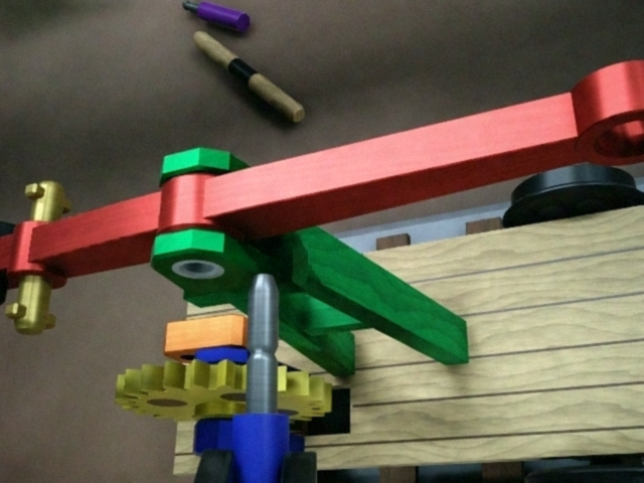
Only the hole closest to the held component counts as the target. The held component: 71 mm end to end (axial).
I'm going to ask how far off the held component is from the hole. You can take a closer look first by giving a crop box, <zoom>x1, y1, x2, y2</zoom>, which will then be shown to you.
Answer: <zoom>100, 183, 400, 483</zoom>
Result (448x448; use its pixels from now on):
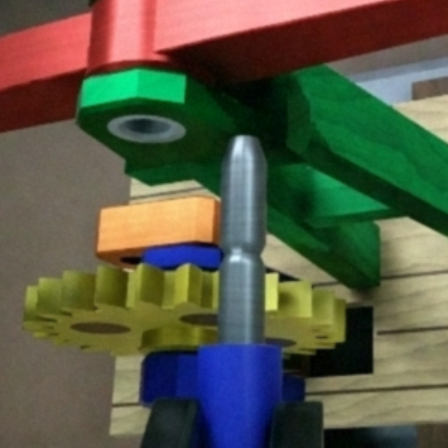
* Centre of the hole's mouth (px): (146,128)
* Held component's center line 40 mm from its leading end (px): (239,408)

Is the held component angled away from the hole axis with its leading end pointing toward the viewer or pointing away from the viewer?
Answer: Toward

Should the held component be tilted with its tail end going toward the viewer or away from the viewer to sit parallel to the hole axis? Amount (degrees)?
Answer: Toward, 6°
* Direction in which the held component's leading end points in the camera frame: [0.00, -0.96, 0.29]
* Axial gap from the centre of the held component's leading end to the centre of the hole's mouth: 1 mm
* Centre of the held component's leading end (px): (244,139)
